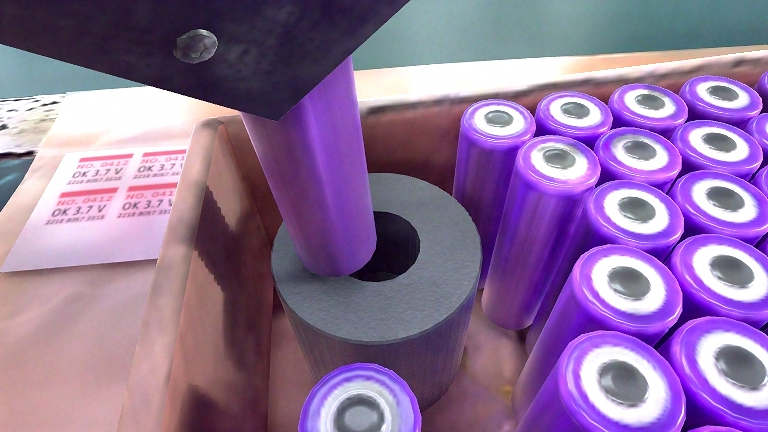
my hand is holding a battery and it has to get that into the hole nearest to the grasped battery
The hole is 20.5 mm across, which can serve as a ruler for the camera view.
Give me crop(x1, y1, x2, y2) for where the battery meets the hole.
crop(240, 50, 520, 330)
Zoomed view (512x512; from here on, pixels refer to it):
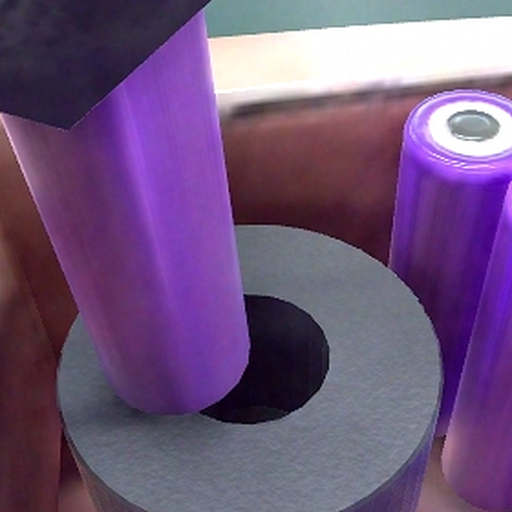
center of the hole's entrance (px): [248, 355]
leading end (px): [178, 356]
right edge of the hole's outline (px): [329, 344]
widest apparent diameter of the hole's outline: 162 px
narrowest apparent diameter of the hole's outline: 128 px
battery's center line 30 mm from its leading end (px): [131, 181]
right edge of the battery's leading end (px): [250, 344]
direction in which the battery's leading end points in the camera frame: [0.07, 0.60, 0.79]
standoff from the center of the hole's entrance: 2.2 mm
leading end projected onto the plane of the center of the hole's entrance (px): [180, 366]
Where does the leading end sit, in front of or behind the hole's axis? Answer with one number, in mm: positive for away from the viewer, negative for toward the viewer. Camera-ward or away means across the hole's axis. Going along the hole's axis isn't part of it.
-0.3
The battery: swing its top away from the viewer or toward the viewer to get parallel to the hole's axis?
away
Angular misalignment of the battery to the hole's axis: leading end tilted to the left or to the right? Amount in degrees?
right, 2.2°
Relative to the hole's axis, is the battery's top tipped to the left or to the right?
left
